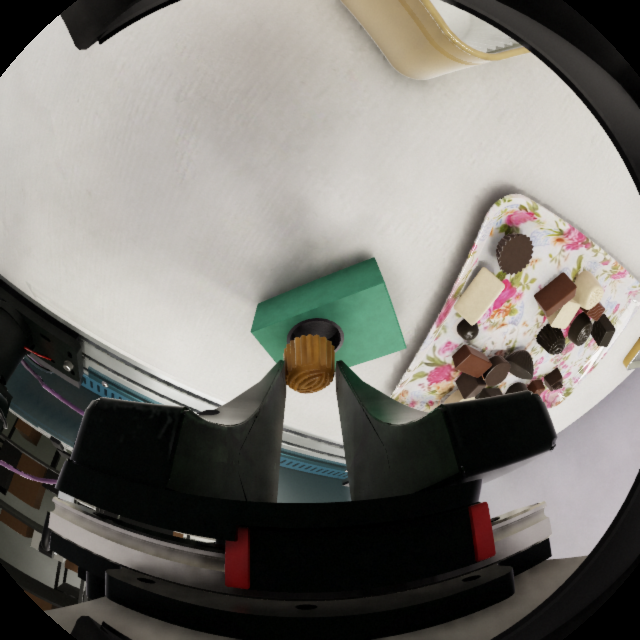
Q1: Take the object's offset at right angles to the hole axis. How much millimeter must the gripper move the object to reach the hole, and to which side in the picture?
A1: 4 mm to the right
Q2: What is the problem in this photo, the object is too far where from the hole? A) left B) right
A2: A
